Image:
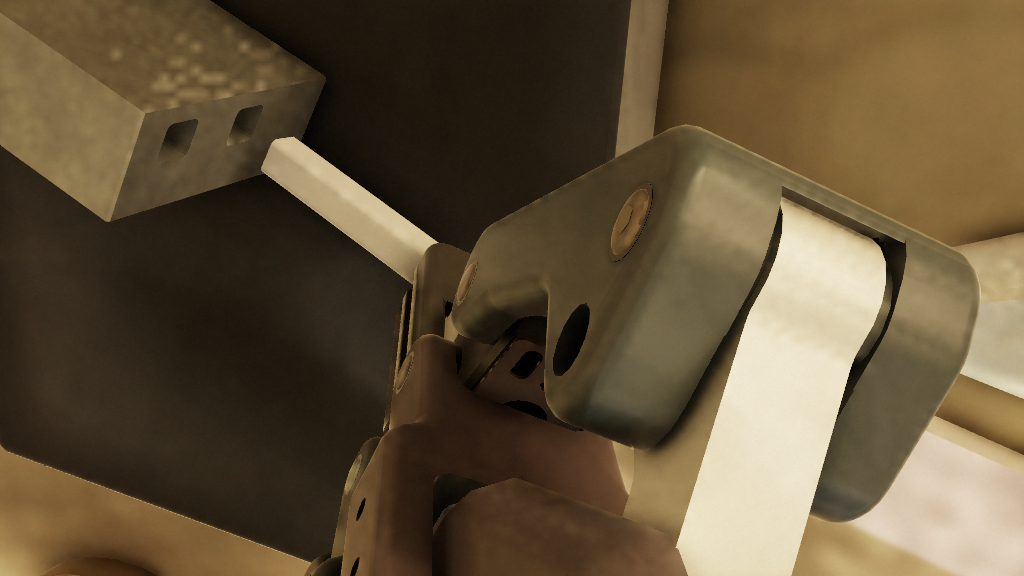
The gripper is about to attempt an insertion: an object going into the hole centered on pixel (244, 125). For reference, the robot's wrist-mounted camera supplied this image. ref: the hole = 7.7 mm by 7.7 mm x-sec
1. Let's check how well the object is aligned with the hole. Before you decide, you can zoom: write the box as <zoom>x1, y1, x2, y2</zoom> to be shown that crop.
<zoom>200, 30, 480, 310</zoom>
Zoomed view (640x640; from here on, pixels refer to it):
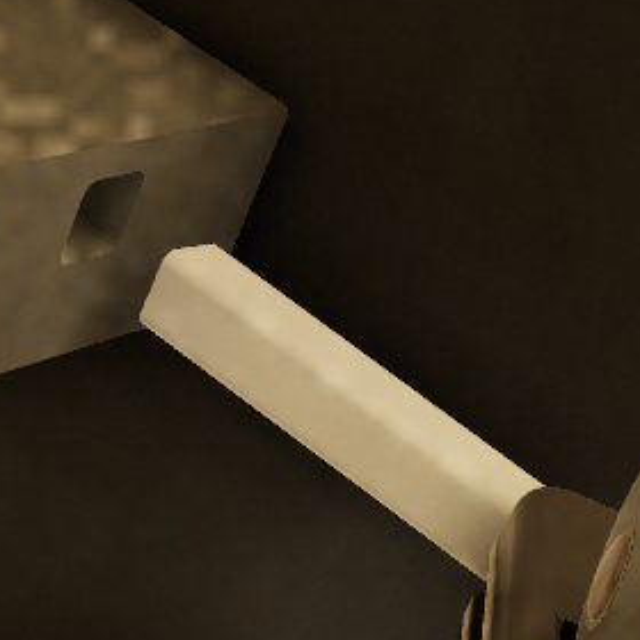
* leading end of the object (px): (178, 283)
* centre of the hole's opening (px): (102, 217)
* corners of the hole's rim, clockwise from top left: (88, 182), (147, 169), (116, 251), (56, 267)
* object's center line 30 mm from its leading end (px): (459, 492)
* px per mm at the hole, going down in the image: 12.7
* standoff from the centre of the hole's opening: 5.5 mm
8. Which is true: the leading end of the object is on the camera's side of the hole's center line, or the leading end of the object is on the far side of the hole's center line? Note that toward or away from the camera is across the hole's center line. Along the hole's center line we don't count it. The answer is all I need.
far side
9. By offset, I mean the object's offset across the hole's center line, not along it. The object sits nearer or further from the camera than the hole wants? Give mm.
Further, 6.4 mm.
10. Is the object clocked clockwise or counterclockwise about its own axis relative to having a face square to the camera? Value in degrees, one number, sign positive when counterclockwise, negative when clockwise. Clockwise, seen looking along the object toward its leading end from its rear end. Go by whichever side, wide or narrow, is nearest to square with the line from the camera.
27
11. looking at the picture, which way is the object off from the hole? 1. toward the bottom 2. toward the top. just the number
1
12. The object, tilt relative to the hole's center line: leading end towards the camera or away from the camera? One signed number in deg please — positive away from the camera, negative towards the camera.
4
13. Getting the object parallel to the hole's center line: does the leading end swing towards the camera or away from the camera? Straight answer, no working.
towards
